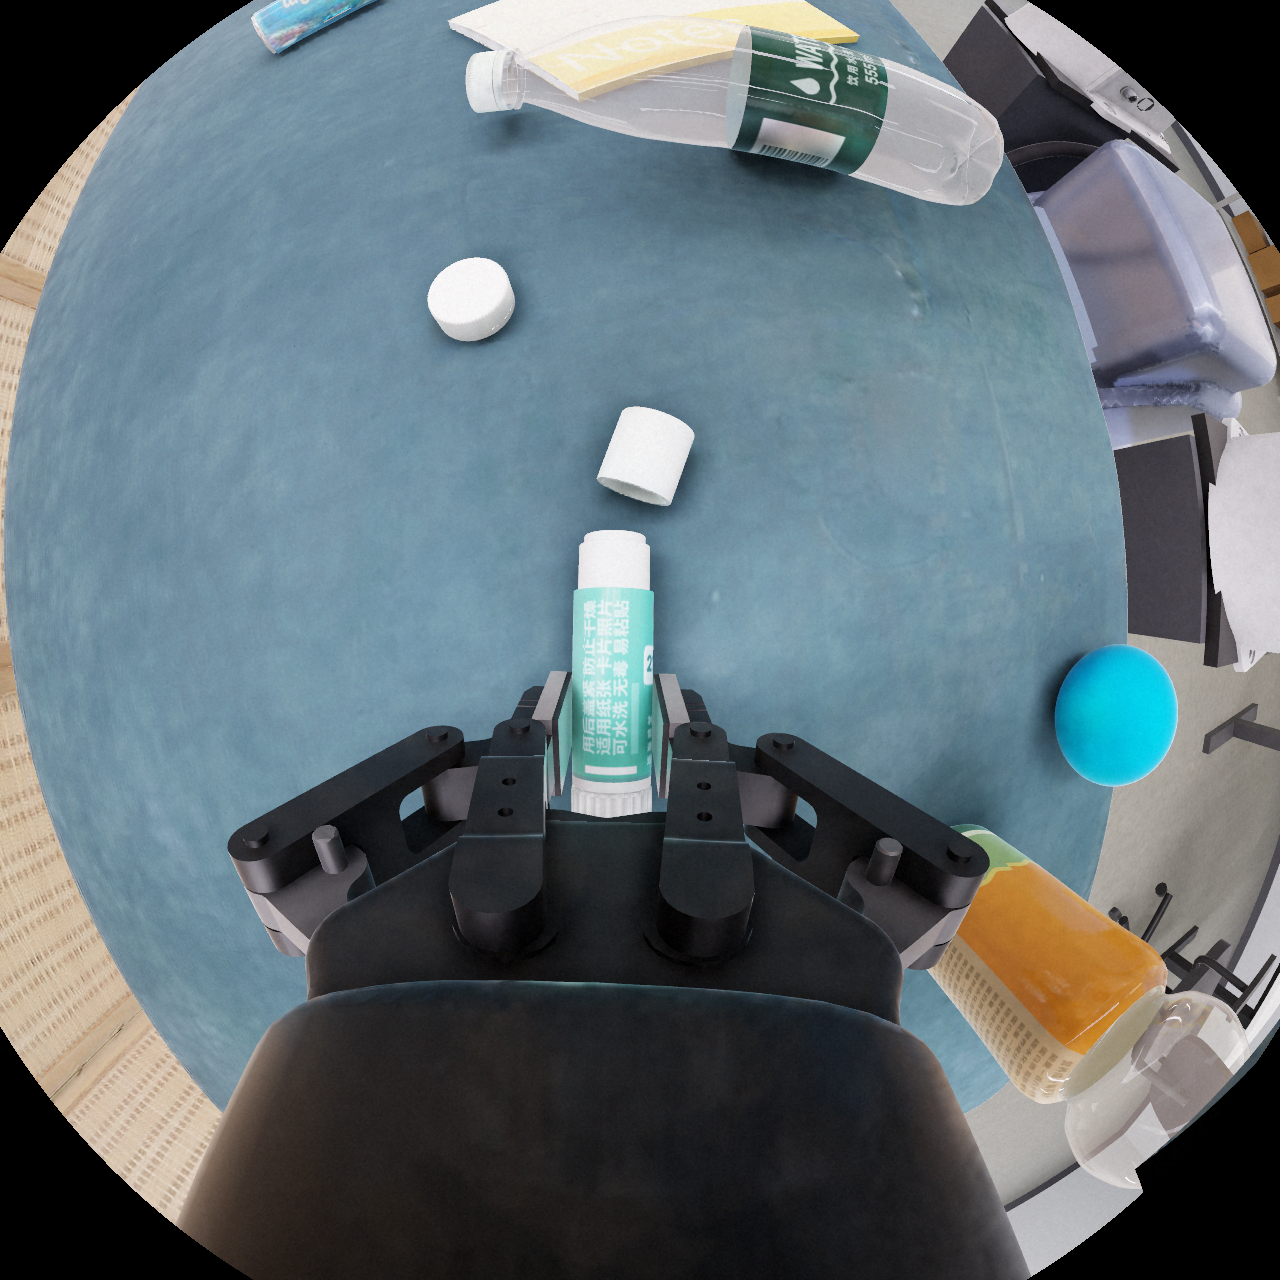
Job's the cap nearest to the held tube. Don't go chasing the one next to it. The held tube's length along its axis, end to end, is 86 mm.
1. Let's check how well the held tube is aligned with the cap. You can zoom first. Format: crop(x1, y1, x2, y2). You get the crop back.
crop(400, 470, 780, 850)
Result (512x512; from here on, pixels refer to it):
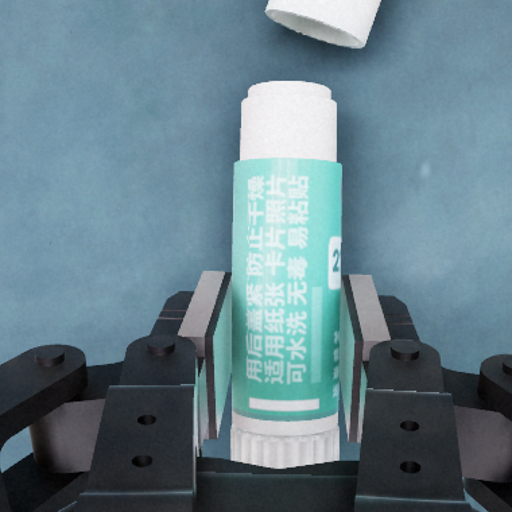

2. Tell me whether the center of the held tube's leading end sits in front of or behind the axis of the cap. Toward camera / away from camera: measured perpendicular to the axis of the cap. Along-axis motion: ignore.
in front

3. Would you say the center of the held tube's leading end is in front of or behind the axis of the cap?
in front

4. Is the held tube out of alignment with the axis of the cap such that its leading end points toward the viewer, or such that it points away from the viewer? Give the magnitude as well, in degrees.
away, 9°

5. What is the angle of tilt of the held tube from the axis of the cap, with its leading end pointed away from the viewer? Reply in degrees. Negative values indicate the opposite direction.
9

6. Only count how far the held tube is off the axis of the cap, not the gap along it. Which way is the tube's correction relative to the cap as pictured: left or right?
Right

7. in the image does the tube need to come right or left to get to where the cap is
right

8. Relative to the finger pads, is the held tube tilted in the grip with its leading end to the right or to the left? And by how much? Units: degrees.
0°
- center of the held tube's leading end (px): (289, 90)
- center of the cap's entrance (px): (314, 29)
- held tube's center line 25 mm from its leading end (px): (287, 200)
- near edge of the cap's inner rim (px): (317, 21)
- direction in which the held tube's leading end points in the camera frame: [0.01, -1.00, 0.03]
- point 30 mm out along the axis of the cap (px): (272, 147)
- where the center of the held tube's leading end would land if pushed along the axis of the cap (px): (313, 23)
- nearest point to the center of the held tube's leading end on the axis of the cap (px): (291, 93)
